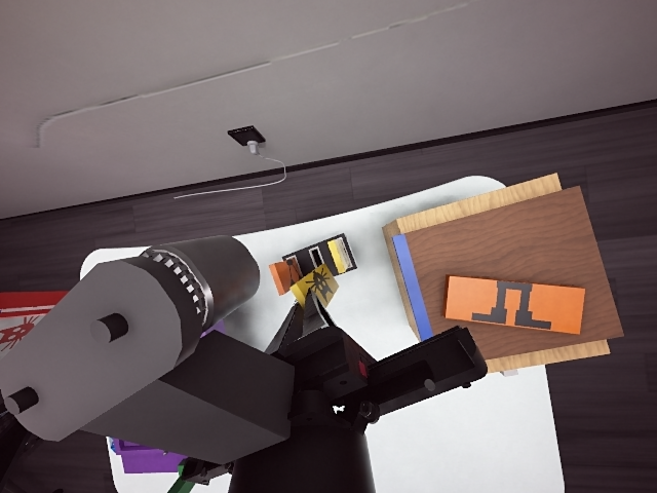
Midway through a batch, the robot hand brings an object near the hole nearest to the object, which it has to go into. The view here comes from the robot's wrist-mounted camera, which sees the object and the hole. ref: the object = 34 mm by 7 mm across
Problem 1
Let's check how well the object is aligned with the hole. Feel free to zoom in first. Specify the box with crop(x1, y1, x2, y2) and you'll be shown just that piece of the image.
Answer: crop(290, 220, 400, 330)
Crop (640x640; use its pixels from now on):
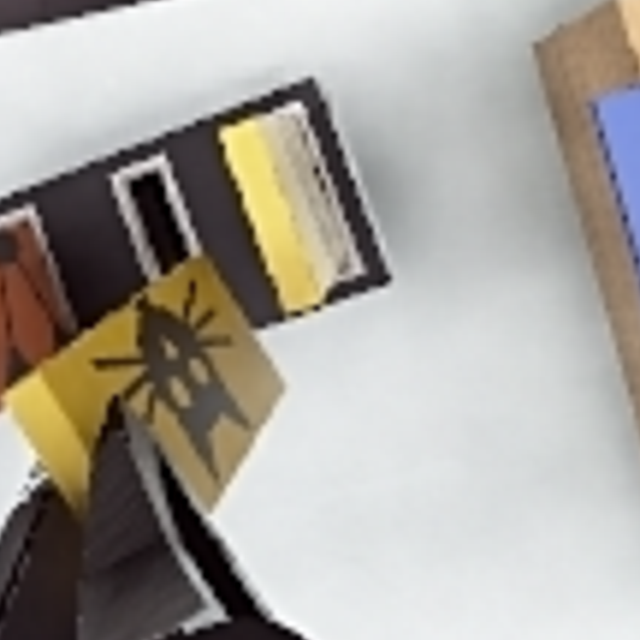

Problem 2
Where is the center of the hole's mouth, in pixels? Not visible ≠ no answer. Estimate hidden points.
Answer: (167, 248)

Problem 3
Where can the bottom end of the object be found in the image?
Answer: (232, 326)

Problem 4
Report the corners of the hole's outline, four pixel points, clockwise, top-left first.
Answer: (118, 180), (159, 164), (217, 317), (176, 332)

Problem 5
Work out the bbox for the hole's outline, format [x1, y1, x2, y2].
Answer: [118, 164, 217, 332]

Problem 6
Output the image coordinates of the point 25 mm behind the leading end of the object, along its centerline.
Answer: (203, 358)

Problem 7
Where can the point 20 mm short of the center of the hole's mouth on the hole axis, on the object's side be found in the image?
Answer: (149, 258)

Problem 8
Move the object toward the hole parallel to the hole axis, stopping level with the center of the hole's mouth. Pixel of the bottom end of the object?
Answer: (246, 310)

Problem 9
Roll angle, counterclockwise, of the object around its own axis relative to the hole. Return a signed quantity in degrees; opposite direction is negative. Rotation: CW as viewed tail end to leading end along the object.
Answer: 11

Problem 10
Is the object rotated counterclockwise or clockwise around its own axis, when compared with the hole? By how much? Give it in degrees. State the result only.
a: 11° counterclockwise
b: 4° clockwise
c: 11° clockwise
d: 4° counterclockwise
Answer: a

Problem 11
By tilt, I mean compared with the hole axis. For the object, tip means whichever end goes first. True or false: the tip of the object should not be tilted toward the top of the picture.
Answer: True

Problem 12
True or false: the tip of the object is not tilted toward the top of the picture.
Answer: False

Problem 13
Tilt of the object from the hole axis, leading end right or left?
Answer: Right

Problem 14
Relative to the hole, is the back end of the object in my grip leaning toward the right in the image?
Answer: No

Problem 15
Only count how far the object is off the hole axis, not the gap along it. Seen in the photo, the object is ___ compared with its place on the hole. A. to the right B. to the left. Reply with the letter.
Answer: A

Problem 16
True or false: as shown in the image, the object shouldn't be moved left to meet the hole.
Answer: False

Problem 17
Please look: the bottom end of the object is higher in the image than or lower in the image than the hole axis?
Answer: Lower
